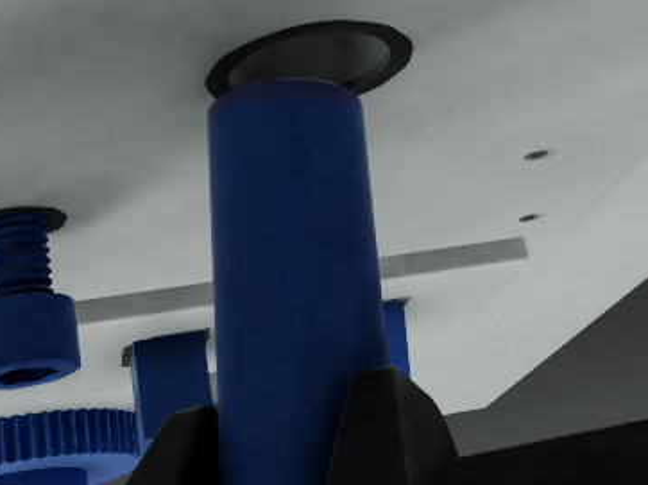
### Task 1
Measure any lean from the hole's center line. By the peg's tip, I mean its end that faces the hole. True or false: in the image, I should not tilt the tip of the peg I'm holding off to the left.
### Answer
False

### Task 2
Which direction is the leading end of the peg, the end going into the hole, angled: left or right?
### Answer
right

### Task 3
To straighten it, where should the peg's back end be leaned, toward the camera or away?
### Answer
It should be leaned away from the camera.

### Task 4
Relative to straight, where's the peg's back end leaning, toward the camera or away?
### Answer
It's leaning toward the camera.

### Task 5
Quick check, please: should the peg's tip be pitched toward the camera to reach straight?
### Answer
Yes

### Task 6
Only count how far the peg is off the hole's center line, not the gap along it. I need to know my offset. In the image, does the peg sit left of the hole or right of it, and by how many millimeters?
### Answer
Left of it, 3.3 mm
